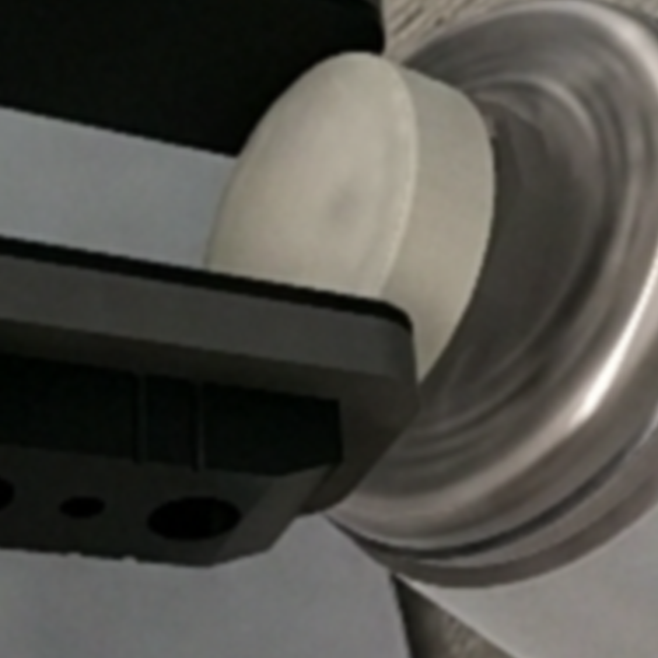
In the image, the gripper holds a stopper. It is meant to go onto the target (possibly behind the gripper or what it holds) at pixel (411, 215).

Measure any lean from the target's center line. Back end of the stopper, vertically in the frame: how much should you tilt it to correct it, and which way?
9°, up
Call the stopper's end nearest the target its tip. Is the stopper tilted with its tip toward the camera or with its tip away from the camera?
It's tilted 8° with its tip toward the camera.
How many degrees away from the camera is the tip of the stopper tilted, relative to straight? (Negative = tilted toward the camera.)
-8°
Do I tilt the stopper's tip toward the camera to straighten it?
No.
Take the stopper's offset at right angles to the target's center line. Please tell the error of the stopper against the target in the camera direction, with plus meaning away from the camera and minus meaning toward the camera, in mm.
-4.3 mm
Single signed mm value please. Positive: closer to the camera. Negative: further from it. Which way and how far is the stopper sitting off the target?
4.3
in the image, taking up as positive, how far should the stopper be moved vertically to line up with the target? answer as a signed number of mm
+4.1 mm
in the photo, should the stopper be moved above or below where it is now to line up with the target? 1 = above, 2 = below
1
